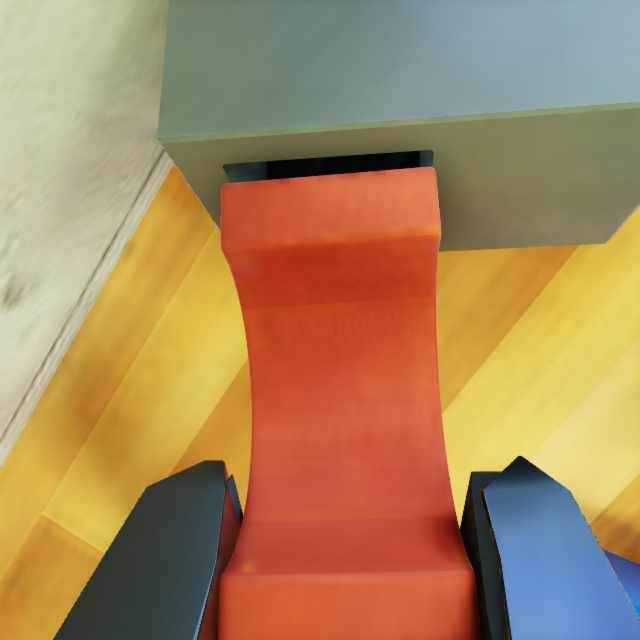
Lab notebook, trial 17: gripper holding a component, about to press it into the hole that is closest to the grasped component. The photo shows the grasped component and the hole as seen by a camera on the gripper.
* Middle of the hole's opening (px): (335, 206)
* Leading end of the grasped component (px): (333, 217)
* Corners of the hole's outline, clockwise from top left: (221, 164), (434, 149), (424, 238), (265, 246)
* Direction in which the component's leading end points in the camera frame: [-0.04, -0.96, 0.27]
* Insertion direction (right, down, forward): [0.00, -0.96, 0.28]
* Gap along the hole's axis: 3.4 mm
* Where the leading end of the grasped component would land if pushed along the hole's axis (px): (333, 198)
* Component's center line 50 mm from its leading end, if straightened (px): (336, 550)
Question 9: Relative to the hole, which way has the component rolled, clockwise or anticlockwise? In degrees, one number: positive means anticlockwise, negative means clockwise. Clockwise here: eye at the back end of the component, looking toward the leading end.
-1.5
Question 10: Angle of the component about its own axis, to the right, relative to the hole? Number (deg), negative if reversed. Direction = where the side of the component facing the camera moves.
1.5
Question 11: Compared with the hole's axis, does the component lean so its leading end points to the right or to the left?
Left
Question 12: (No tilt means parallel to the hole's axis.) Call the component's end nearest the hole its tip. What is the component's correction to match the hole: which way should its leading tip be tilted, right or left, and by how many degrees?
Right, 2.0 degrees
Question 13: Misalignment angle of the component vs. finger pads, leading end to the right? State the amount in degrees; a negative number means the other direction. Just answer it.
-2.2
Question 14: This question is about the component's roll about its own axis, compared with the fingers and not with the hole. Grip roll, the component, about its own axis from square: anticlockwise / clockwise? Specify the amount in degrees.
Anticlockwise, 0.8°
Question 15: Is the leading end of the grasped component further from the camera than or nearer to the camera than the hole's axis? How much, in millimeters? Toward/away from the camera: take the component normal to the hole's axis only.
Nearer, 2.7 mm
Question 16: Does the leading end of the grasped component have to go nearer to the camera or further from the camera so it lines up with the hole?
Further
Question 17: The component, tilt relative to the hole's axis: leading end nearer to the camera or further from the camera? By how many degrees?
Nearer, 0.6°
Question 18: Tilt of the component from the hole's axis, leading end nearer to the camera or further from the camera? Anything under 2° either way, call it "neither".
neither
